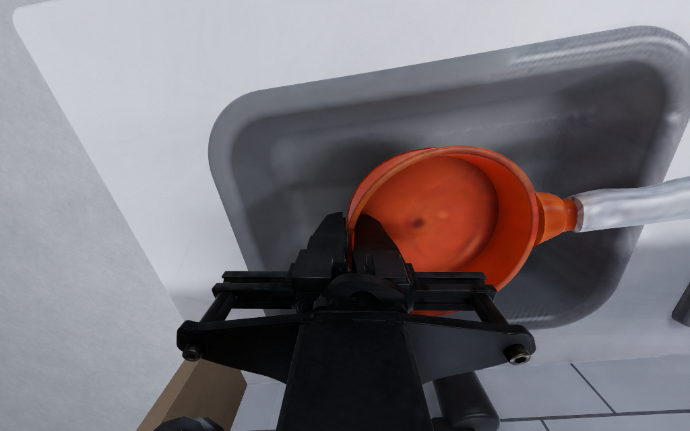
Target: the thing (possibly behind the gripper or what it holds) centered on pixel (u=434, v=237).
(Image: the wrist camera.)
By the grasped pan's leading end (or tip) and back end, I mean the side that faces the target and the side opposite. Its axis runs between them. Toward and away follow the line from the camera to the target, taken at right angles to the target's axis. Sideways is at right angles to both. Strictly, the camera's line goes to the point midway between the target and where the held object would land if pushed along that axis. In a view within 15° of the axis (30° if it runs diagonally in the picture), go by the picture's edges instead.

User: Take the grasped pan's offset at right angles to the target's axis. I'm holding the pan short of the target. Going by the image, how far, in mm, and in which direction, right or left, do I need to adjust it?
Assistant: 1.0 mm, right
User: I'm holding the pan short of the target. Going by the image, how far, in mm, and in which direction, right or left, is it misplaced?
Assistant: 1.0 mm, left
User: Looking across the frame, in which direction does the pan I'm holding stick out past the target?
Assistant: To the left.
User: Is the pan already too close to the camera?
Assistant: Yes
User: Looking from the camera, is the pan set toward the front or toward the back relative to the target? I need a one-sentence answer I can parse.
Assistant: It is set toward the front.
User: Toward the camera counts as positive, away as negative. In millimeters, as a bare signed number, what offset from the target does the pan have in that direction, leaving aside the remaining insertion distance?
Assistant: 12.3
